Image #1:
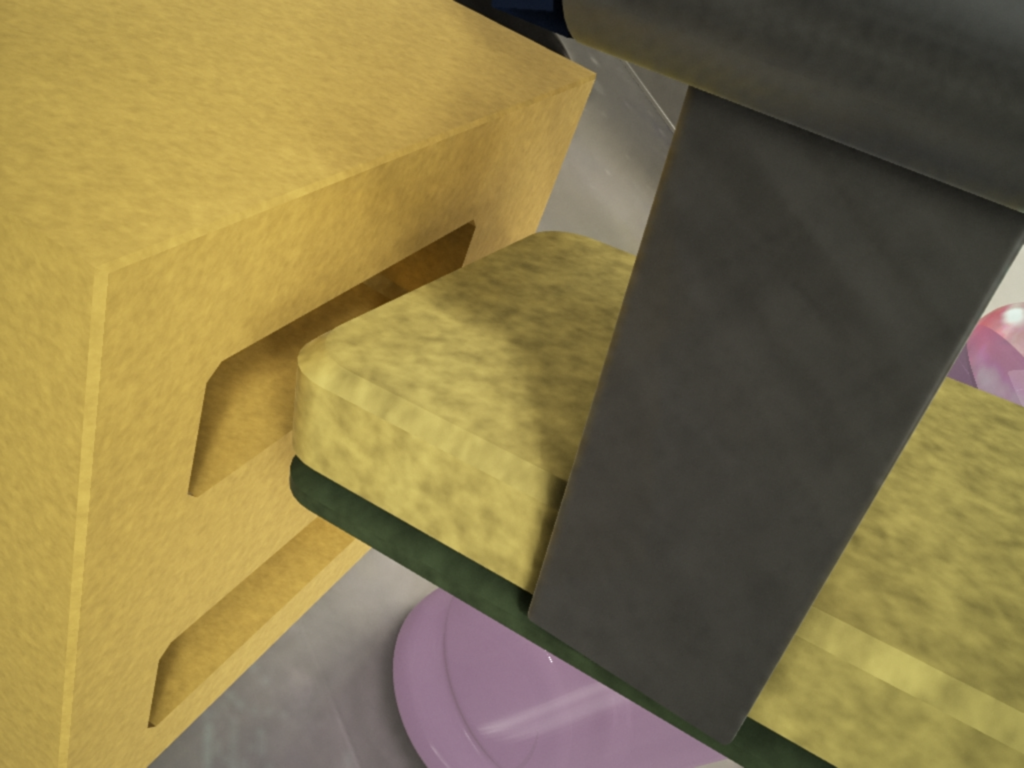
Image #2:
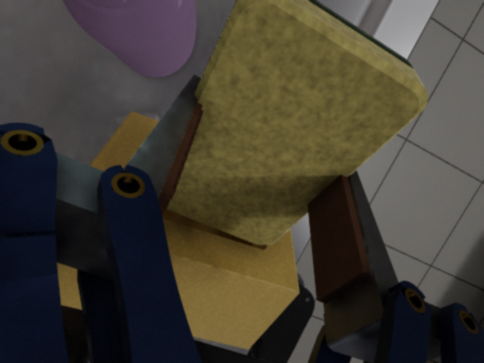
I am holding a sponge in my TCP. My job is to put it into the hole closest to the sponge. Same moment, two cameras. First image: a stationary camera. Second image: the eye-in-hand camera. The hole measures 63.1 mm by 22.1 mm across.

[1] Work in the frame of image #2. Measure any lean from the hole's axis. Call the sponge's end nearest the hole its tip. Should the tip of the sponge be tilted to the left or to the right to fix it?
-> The tip should be tilted to the right.
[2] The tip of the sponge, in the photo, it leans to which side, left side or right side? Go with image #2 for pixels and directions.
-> left
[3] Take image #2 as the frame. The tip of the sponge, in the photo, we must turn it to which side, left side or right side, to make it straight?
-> right
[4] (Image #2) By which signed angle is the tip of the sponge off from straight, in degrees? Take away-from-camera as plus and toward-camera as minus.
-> +9°
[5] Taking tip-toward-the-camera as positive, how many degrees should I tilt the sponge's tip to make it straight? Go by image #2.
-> 9 degrees
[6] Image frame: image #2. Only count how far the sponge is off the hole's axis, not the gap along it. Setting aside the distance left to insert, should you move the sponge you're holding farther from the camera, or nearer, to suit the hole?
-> Farther
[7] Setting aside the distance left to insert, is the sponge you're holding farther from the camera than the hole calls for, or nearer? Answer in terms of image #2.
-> Nearer
